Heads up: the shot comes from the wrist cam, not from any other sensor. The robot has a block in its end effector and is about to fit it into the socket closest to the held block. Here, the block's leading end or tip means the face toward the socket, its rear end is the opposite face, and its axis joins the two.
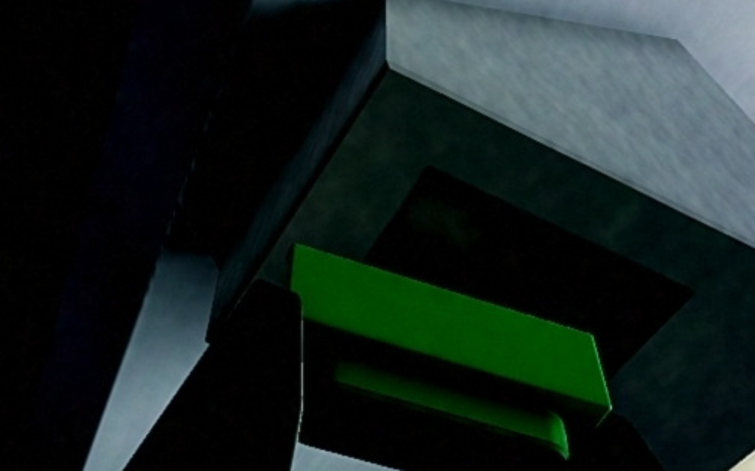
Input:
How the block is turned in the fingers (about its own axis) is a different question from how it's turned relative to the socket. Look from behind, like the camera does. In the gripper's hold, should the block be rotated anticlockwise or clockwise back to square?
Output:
It should be rotated clockwise by 6 degrees.

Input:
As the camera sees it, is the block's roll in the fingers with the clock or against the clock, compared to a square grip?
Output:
against the clock

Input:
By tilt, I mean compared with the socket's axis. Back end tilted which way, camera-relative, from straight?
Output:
Away from the camera.

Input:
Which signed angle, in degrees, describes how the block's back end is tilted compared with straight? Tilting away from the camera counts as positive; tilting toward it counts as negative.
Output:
+2°

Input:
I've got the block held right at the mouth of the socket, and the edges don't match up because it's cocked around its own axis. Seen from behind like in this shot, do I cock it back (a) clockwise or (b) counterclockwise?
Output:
a

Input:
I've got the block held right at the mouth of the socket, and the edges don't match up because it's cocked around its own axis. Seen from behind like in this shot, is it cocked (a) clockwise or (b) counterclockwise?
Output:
b

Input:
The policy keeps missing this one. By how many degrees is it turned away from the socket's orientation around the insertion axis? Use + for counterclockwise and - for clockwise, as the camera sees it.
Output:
8°

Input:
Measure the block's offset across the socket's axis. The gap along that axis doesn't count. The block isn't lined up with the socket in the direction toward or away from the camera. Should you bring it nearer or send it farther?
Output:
Farther

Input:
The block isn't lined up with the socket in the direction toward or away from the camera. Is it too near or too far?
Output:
Too near

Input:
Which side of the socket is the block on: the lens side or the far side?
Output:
the lens side

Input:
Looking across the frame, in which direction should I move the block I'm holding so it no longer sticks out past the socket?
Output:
To the right.
